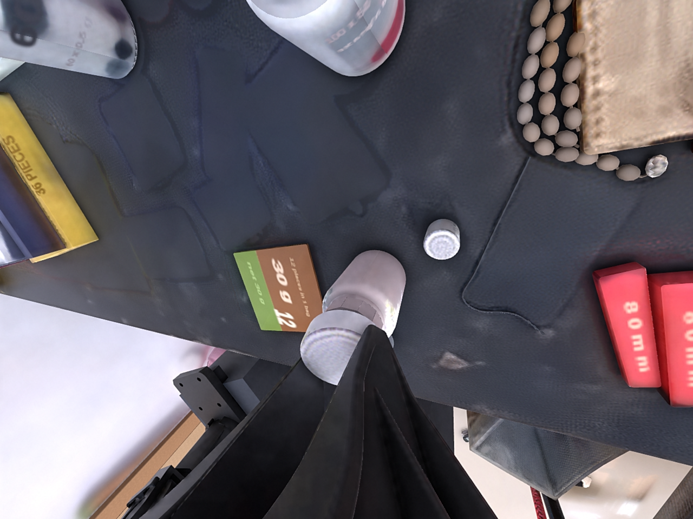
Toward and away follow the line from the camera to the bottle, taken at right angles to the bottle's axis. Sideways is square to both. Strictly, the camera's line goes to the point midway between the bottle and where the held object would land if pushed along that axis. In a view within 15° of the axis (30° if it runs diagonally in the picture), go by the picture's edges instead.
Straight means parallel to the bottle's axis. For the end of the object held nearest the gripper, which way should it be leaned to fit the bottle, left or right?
left
